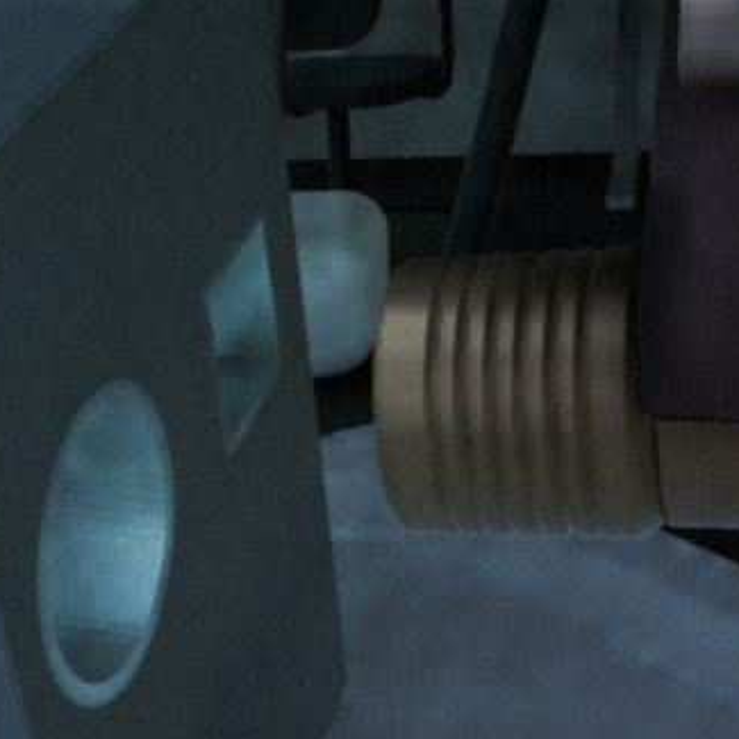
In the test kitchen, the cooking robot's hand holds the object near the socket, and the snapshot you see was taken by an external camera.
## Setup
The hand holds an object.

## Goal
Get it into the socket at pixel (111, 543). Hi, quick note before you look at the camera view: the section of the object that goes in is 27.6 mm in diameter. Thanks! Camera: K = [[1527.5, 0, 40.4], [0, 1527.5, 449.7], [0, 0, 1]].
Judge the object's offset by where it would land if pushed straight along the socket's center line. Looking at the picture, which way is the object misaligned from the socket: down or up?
Up
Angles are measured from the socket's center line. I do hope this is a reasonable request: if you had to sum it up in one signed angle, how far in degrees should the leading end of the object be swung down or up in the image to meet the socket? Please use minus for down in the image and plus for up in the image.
+5°
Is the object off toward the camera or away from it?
toward
